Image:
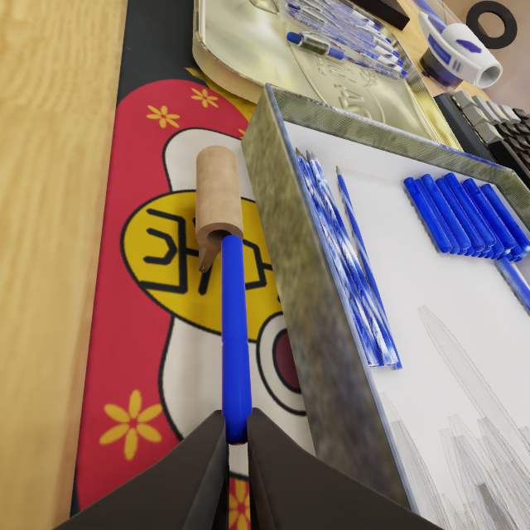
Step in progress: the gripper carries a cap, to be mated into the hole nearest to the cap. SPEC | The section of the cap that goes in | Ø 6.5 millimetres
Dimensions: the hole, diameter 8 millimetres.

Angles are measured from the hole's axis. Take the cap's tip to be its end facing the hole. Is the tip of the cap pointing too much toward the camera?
No

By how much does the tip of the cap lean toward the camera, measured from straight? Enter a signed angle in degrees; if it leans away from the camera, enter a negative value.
-5°

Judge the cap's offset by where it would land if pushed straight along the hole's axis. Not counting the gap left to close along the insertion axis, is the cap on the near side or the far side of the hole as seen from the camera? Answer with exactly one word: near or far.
near

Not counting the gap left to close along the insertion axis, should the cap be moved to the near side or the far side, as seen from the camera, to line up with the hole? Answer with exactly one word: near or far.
far

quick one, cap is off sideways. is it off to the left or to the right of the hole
to the right

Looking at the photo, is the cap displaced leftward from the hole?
No
